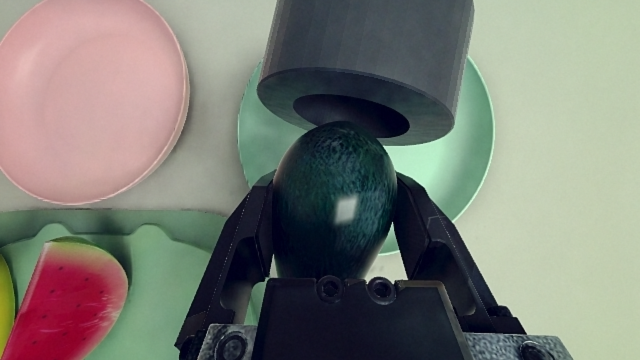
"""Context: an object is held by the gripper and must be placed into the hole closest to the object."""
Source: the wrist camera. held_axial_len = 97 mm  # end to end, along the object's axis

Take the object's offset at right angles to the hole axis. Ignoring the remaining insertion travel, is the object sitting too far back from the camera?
No.
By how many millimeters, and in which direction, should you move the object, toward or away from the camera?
5 mm away from the camera
